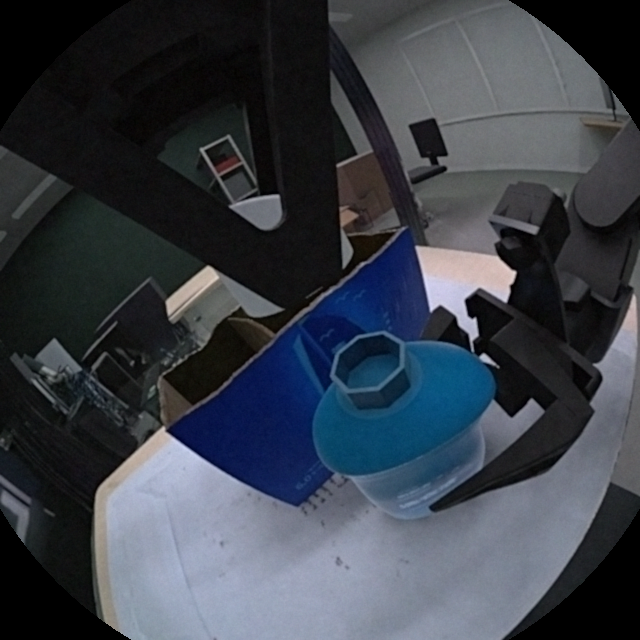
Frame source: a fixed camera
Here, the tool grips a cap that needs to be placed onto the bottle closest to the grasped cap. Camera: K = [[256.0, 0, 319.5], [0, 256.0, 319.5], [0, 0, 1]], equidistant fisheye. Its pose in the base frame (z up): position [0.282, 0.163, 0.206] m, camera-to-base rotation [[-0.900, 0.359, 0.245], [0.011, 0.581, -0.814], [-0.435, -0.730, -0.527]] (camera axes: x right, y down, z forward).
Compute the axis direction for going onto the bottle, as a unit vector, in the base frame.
[0.00, 0.00, -1.00]
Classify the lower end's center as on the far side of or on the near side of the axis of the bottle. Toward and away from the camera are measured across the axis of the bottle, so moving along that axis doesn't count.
Far side
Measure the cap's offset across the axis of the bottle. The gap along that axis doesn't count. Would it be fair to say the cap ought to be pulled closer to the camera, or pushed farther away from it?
pulled
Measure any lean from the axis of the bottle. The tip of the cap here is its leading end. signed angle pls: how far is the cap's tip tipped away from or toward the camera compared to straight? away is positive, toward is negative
-3°
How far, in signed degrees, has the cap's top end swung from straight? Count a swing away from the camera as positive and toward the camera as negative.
+3°
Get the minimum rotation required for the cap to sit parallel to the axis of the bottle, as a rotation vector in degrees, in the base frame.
[-3, -2, 0]
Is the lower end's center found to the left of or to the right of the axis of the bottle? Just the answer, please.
Left
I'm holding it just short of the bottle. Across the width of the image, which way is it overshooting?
To the left.
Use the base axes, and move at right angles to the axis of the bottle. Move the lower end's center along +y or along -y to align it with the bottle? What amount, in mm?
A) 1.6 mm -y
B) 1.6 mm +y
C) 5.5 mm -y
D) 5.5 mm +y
B
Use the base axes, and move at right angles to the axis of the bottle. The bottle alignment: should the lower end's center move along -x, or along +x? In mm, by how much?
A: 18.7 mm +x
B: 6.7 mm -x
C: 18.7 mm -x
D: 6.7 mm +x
B
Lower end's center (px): (296, 276)
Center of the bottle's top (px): (367, 359)
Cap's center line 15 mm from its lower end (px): (266, 227)
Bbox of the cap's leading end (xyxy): [245, 244, 352, 316]
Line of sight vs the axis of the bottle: 45 deg
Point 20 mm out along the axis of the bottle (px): (343, 313)
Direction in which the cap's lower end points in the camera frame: [0.46, 0.74, 0.48]
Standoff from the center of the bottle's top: 35.1 mm
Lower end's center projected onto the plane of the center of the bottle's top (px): (347, 363)
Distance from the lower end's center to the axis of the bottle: 6.9 mm
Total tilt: 3 deg
